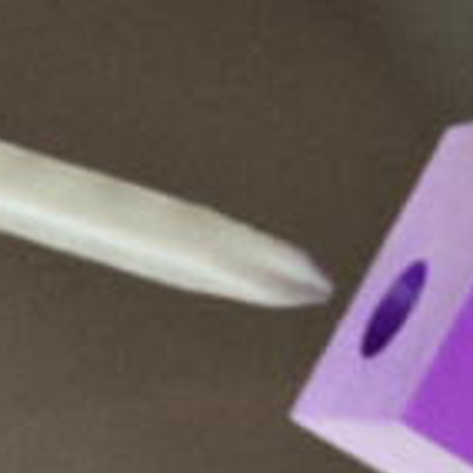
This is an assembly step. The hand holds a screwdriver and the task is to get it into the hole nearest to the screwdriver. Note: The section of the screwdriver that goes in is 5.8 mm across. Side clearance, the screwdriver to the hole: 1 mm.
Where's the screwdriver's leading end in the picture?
[329, 292]

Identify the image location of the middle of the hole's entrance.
[393, 309]

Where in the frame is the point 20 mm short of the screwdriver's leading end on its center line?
[66, 207]

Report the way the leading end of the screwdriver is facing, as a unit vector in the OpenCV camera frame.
[0.95, 0.28, 0.16]

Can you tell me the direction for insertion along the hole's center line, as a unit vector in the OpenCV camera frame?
[0.86, 0.48, 0.18]

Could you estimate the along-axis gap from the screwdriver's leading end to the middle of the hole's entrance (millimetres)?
2.2 mm

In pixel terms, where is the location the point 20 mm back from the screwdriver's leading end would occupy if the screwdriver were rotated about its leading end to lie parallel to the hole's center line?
[92, 149]

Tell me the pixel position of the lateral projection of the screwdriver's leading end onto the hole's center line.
[366, 293]

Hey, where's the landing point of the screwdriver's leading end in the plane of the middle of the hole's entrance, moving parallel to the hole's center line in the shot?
[355, 307]

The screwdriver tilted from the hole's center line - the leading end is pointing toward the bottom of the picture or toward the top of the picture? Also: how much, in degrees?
Up, 13 deg

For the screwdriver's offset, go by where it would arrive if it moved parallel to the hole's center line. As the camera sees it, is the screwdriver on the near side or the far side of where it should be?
the far side
